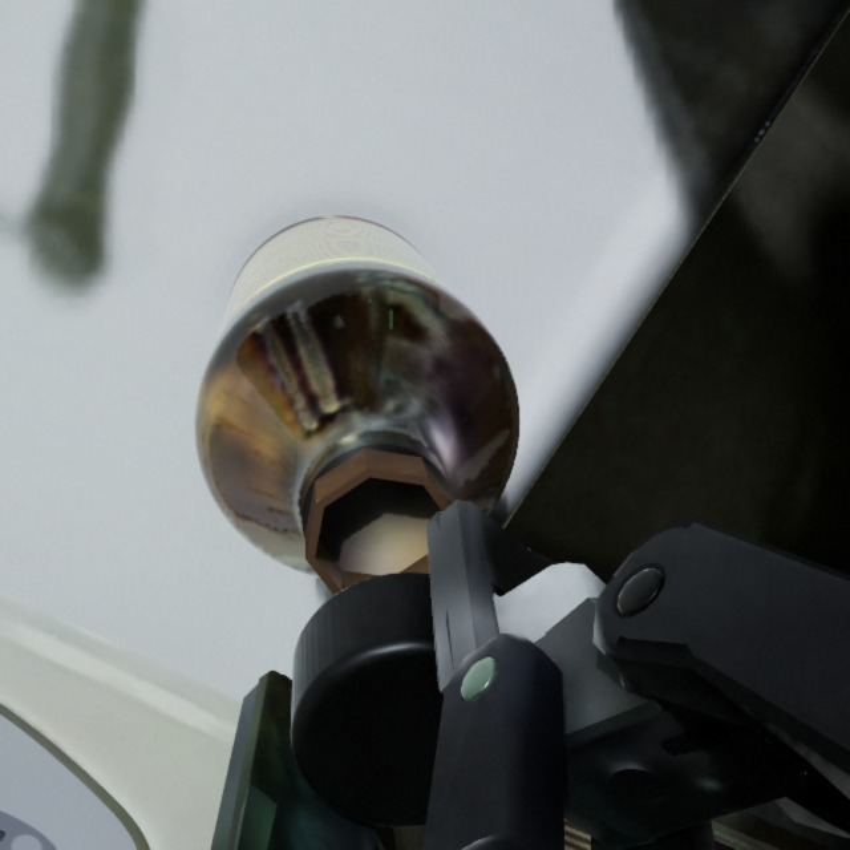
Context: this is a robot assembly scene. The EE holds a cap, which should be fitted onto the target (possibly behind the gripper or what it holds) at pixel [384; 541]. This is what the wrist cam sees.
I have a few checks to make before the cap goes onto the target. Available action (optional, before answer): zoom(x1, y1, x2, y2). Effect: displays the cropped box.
zoom(230, 410, 670, 850)
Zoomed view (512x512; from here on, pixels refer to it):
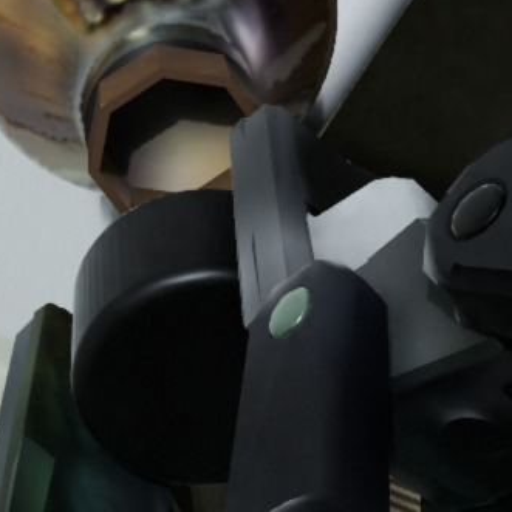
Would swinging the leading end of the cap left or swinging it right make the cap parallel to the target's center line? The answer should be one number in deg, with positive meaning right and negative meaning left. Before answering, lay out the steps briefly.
Leading end at (204, 296)
10 mm back along its center line: (209, 354)
If it were straight, that would be at (214, 343)
The difference has a component of 6.9 px left
At about 9.02 px/mm, that's 6.9 / 9.02 = 0.8 mm
Its back end leans asin(0.8 / 10) = 5° that way, so its leading end points right
Final answer: -5
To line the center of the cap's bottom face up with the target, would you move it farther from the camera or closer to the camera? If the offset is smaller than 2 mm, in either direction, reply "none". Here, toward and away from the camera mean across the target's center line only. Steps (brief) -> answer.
Leading end at (204, 296), target at (179, 152)
Gap along the axis ≈ 25.1 mm
Pushed straight on, it lands at (185, 202)
Its miss has a component of 50.1 px farther from the camera
Scale that way ≈ 6.57 px/mm
Offset = 50.1 / 6.57 = 7.6 mm
Final answer: Closer
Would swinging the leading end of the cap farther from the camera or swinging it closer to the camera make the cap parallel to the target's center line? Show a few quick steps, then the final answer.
Leading end at (204, 296)
10 mm back along its center line: (209, 354)
If it were straight, that would be at (214, 343)
The difference has a component of 9.5 px farther from the camera
At about 7.77 px/mm, that's 9.5 / 7.77 = 1.2 mm
Its back end leans asin(1.2 / 10) = 7° that way, so its leading end points closer to the camera
Final answer: Farther
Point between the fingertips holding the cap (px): (198, 263)
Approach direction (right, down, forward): [-0.13, -0.29, 0.95]
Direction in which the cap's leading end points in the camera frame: [-0.07, -0.42, 0.90]
